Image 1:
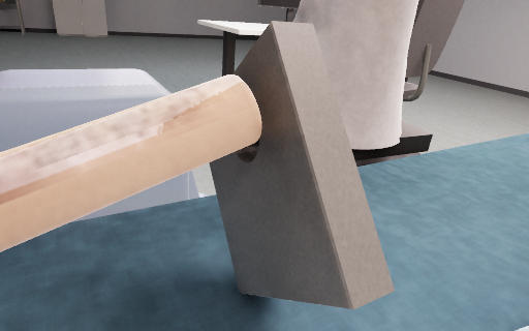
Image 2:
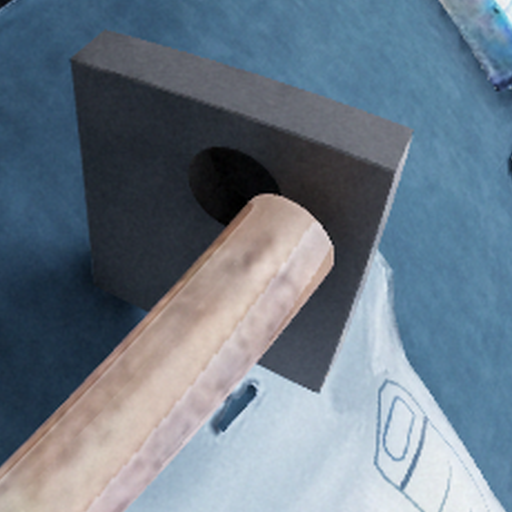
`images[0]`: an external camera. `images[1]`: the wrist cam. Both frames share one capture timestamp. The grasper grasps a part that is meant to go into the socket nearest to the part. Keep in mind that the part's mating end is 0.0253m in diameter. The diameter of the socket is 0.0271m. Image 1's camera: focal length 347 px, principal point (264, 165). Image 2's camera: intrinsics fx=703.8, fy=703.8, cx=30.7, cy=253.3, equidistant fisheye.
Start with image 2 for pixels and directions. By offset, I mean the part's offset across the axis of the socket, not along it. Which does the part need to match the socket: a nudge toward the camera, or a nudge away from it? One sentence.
It needs a nudge away from the camera.

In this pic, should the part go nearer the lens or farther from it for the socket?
Farther

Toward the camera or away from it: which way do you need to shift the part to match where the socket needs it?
Away

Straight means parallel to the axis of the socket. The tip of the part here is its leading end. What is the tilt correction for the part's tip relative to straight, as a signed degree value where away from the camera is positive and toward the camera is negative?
+15°

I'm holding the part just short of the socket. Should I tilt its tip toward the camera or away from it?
Away from the camera.

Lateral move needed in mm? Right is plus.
-17.7 mm

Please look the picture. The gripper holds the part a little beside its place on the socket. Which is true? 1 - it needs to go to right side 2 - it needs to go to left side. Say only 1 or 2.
2

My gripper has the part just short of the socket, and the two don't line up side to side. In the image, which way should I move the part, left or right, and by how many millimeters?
Left, 17.7 mm

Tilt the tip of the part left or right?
Left
